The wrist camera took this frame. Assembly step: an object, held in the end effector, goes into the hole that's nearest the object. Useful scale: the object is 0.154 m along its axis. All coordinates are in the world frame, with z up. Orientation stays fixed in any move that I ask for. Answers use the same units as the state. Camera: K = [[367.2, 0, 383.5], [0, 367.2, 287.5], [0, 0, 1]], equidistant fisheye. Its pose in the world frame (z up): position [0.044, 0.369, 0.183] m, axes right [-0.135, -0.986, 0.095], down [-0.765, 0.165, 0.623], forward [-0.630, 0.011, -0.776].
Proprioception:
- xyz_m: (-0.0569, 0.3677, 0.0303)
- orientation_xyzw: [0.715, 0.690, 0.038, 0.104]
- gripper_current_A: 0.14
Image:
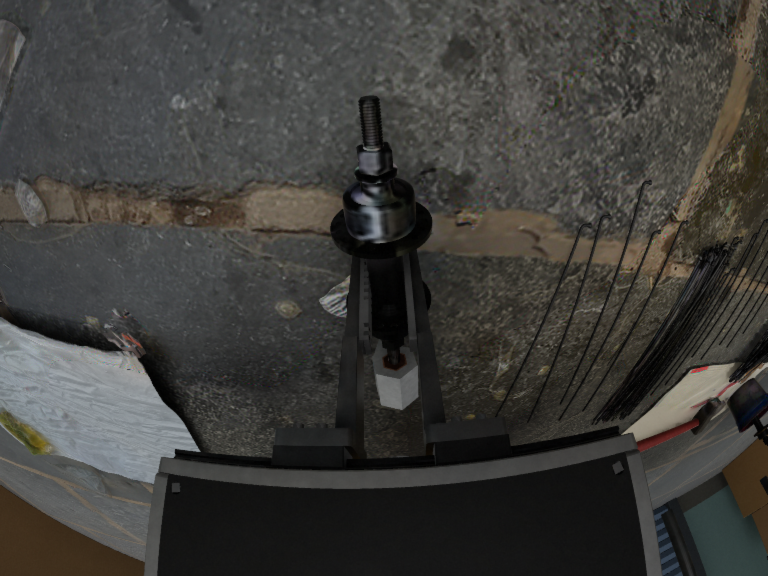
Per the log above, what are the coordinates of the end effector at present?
(-0.0569, 0.3677, 0.0303)
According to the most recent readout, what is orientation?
[0.715, 0.690, 0.038, 0.104]
